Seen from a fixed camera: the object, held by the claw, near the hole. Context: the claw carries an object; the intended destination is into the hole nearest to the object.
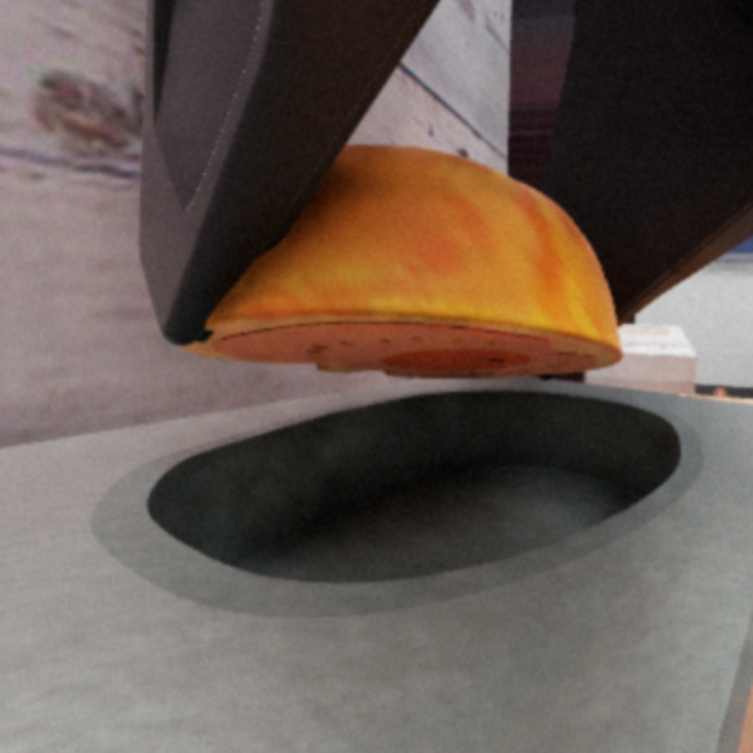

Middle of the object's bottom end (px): [447, 363]
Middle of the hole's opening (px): [476, 437]
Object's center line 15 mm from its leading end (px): [446, 261]
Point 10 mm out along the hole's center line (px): [477, 361]
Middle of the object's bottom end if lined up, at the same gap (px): [477, 371]
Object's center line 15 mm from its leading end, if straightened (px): [448, 256]
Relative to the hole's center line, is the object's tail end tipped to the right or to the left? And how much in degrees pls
1° left
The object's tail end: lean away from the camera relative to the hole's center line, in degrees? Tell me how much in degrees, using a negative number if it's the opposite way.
+14
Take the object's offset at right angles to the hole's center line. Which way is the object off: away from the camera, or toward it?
away
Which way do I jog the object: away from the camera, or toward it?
toward
